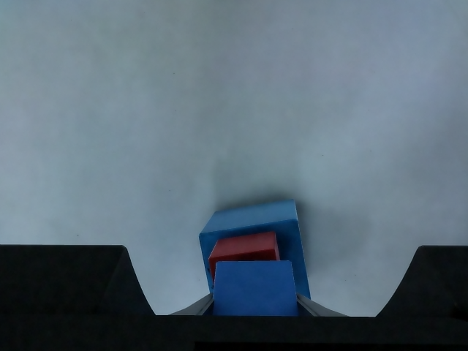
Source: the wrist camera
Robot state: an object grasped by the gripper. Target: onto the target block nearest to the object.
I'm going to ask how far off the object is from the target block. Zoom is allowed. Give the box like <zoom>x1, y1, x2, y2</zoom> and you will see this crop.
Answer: <zoom>180, 191, 340, 351</zoom>
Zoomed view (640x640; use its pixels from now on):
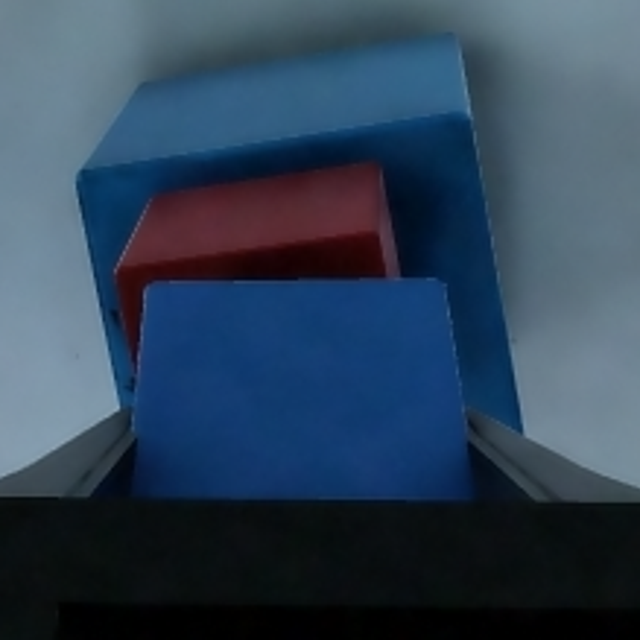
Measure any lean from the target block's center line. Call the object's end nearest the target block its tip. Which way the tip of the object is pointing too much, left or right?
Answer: It points too much to the left.
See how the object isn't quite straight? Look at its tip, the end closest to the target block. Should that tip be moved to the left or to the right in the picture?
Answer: Right
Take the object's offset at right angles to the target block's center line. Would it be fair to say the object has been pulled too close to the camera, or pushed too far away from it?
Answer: pulled
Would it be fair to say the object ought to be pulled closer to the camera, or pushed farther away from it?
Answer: pushed
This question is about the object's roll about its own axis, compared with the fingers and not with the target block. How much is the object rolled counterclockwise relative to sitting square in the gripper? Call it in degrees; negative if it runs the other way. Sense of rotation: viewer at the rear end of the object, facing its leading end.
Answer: 1
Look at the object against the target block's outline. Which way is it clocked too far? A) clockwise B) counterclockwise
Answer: A
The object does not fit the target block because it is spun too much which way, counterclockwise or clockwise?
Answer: clockwise
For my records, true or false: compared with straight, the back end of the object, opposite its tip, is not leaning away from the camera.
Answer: False
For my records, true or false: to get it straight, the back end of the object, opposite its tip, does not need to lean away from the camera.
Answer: True
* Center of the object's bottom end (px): [296, 388]
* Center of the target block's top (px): [269, 385]
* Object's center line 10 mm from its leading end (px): [297, 462]
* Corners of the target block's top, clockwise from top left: [111, 269], [379, 230], [428, 501], [164, 533]
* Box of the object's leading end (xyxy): [143, 274, 444, 492]
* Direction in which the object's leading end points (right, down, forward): [0.03, -0.47, 0.88]
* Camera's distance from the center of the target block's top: 17.9 cm
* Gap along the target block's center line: 6.0 mm
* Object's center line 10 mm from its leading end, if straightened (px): [289, 431]
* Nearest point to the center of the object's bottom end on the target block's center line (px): [264, 408]
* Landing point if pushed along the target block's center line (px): [299, 365]
